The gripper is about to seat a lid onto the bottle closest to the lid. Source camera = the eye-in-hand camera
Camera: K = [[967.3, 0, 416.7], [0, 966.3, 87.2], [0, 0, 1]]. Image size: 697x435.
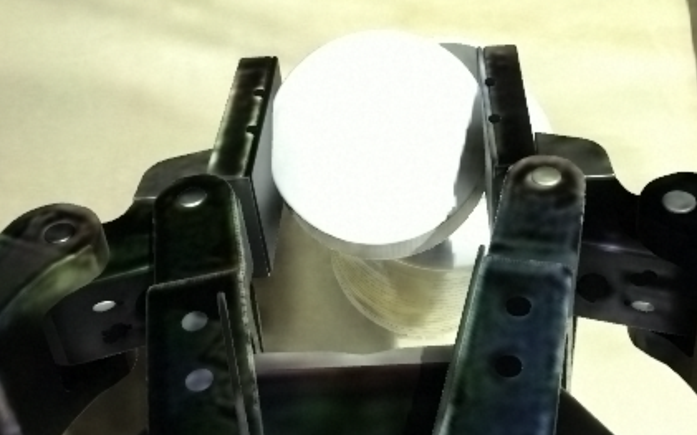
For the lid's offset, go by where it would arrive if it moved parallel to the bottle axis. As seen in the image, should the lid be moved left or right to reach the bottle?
Right
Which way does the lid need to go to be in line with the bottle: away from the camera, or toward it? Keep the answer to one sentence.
It needs to go away from the camera.
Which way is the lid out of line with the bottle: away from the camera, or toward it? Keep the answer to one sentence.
It is out of line toward the camera.
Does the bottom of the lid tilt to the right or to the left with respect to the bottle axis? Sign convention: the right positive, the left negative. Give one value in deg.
5
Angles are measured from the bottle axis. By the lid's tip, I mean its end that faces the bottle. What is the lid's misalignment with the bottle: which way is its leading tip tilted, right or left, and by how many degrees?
Right, 5 degrees
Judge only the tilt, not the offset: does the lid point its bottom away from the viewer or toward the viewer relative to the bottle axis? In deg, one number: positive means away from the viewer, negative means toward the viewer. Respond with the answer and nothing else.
7
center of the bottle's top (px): (452, 103)
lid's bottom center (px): (382, 151)
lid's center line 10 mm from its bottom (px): (378, 134)
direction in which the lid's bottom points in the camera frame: [0.05, 0.37, 0.93]
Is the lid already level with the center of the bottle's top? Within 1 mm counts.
no
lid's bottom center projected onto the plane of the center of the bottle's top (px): (379, 197)
